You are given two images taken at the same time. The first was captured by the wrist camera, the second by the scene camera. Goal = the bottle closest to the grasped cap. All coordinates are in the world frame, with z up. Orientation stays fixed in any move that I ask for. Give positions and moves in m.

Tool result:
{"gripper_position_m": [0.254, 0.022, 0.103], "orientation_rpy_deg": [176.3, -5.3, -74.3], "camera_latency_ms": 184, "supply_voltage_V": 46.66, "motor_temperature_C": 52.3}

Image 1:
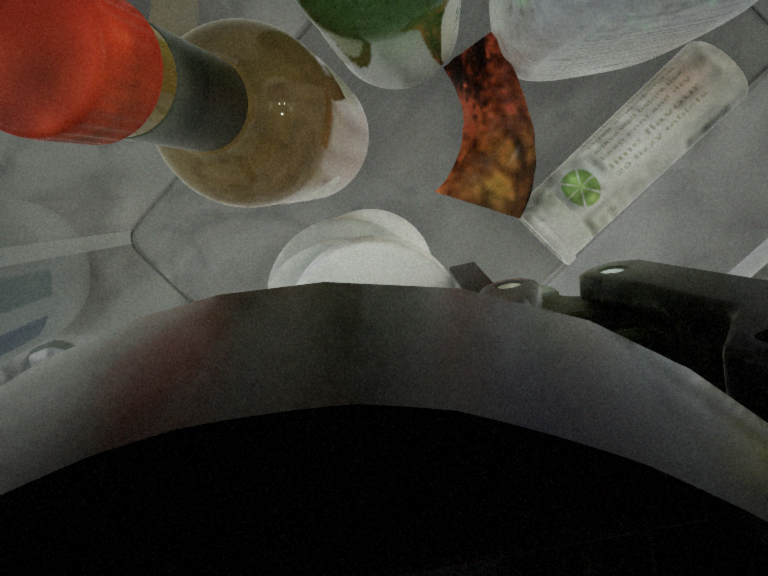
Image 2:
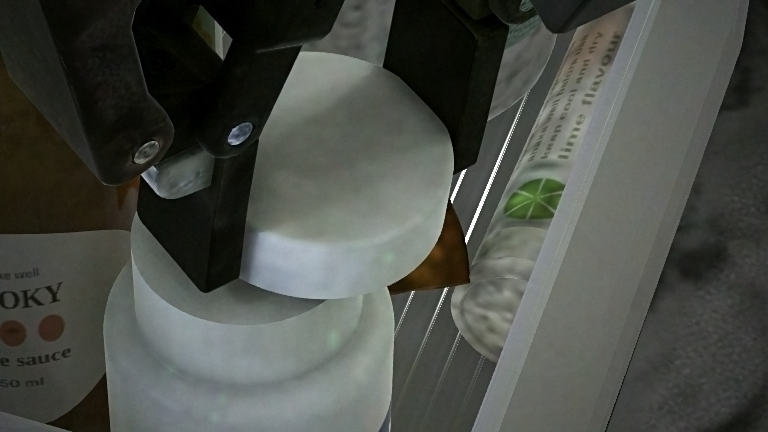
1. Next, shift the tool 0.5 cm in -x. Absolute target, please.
[0.249, 0.022, 0.103]

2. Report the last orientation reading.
[176.3, -5.3, -74.3]
